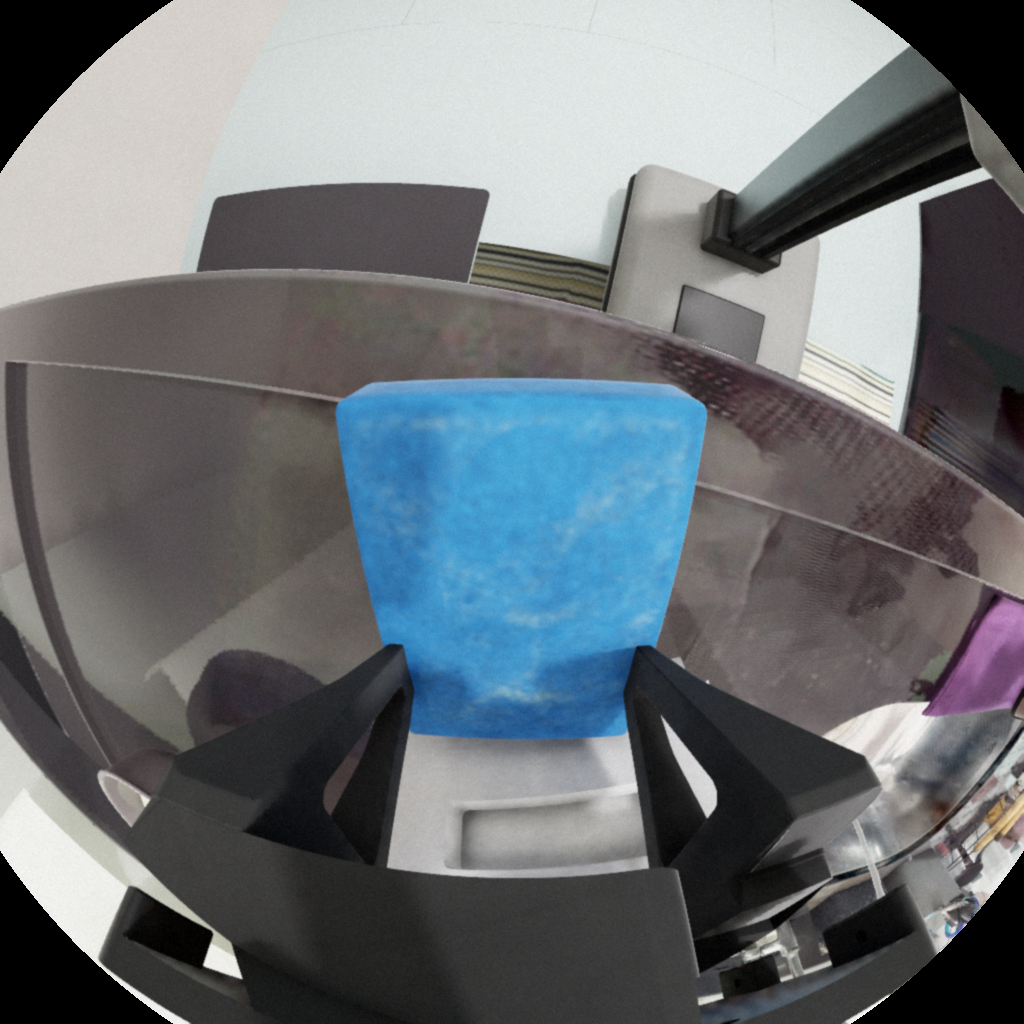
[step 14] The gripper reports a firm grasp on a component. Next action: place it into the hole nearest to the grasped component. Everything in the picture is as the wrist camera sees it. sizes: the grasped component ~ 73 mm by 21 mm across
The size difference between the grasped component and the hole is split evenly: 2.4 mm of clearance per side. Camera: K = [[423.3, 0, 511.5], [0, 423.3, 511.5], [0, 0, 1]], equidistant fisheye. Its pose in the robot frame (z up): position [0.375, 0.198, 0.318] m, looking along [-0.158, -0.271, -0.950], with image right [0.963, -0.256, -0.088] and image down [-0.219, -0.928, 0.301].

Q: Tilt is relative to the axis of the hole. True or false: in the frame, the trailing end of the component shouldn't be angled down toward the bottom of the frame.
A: False
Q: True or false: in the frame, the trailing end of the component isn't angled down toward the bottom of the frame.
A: True
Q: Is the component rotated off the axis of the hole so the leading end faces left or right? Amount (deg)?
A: 15° left
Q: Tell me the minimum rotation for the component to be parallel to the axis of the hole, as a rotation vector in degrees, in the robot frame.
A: [10, -5, 15]
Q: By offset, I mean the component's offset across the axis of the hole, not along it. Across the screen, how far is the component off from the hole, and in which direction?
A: 9.7 mm to the left
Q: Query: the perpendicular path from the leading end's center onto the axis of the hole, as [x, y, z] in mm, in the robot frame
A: [9.4, -13.9, 37.1]
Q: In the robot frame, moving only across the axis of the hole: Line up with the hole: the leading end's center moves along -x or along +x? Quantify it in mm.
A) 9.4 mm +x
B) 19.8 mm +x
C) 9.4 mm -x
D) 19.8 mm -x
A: A
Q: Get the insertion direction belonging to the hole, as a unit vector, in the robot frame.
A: [0.00, -0.94, -0.35]
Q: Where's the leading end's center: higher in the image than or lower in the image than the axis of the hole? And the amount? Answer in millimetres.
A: 39.5 mm higher
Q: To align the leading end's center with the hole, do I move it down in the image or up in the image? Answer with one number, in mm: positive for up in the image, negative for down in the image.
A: -39.5
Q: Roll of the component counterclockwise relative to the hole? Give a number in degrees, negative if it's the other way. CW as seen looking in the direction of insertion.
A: 0
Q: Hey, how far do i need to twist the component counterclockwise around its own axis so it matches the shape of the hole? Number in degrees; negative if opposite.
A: 0
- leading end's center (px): (518, 716)
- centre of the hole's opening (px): (558, 830)
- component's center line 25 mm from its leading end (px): (518, 670)
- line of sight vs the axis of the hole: 13°
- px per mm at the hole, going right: 3.1
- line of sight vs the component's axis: 34°
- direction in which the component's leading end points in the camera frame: [0.00, 0.88, 0.47]
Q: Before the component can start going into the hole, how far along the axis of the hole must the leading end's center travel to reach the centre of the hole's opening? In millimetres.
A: Unclear from nearly end-on: roughly 2 to 17 mm. A side view would help.
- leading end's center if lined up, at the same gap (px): (551, 825)
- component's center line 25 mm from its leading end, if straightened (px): (496, 683)
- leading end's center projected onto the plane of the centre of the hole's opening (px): (526, 728)
